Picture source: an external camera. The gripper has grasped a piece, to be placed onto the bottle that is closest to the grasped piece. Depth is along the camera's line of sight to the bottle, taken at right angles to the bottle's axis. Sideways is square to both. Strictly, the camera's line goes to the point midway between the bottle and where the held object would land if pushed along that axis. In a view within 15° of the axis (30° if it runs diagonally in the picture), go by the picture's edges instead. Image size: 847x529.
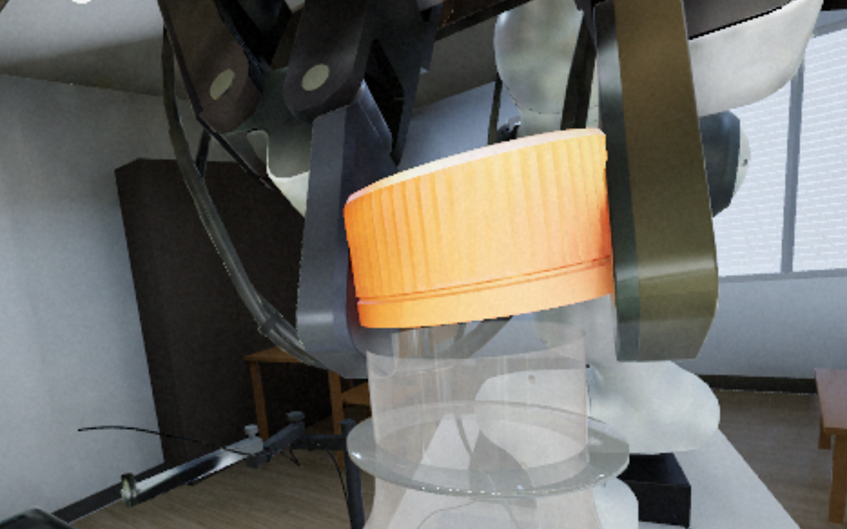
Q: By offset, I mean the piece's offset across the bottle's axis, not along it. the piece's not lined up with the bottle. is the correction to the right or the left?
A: to the left

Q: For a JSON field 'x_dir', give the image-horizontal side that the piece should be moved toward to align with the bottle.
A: left

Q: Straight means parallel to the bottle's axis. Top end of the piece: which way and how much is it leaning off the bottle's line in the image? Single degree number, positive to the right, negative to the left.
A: -4°

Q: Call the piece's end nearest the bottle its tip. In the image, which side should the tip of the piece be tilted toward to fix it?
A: Left

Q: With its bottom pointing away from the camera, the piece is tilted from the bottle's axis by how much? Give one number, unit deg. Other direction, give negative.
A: 0

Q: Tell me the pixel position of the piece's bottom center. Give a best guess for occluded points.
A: [478, 303]

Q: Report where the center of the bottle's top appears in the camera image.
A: [471, 432]

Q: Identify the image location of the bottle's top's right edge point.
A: [627, 434]

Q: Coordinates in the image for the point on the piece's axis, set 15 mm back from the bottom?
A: [462, 184]

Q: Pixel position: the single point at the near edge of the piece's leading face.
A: [481, 319]

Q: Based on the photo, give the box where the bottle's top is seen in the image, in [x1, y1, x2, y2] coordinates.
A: [346, 397, 629, 485]

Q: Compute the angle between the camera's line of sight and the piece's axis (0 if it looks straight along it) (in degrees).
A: 83 degrees

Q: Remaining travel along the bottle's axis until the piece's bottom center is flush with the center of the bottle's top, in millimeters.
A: 17.5 mm

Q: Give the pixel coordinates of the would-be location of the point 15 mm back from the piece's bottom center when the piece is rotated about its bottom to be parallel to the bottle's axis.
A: [472, 182]

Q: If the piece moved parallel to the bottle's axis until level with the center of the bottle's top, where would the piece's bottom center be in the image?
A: [485, 432]
